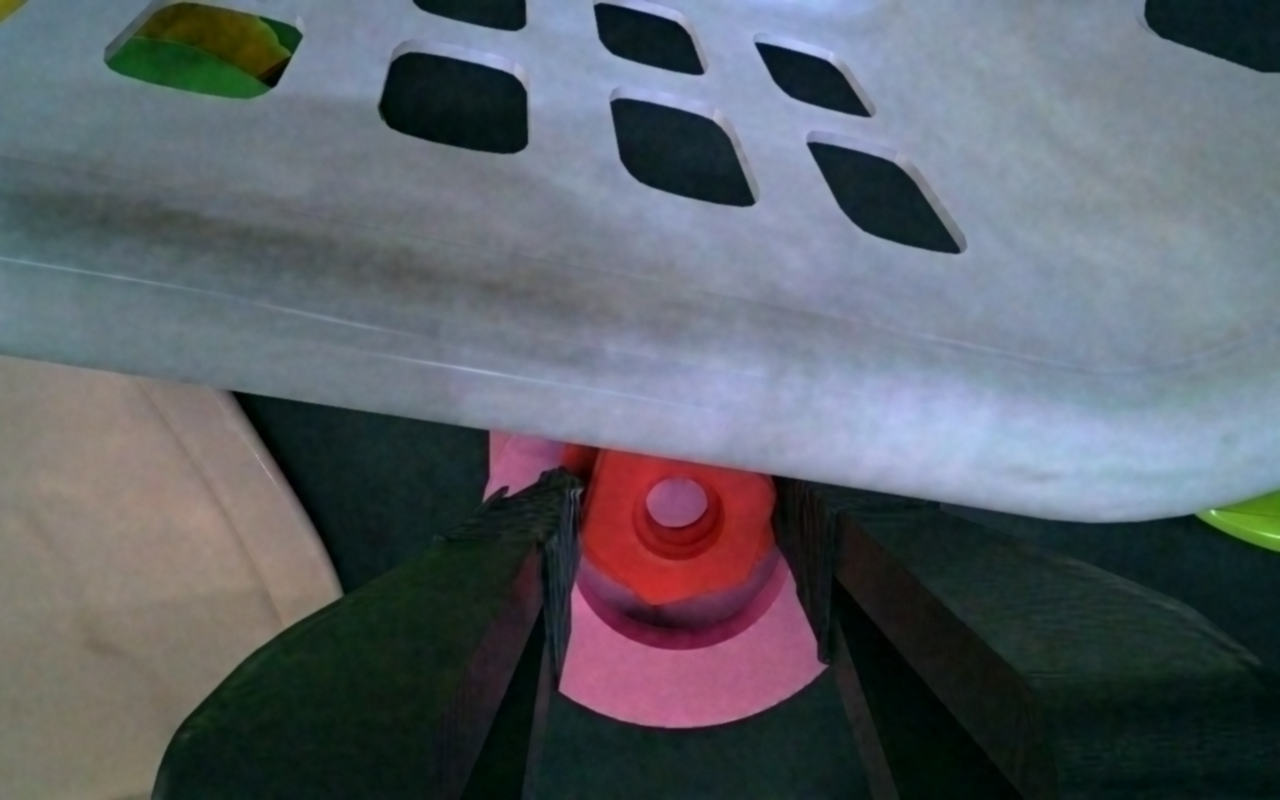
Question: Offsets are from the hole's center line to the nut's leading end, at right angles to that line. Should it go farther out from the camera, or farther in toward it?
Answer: Farther out from the camera, 13.3 mm.

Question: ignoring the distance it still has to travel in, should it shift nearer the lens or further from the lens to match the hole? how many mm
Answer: further from the lens, 13.3 mm

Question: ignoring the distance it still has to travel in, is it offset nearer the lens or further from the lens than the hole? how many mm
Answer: nearer the lens, 13.3 mm

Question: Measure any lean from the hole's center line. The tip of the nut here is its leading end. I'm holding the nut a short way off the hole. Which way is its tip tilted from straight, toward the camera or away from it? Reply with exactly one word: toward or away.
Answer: toward
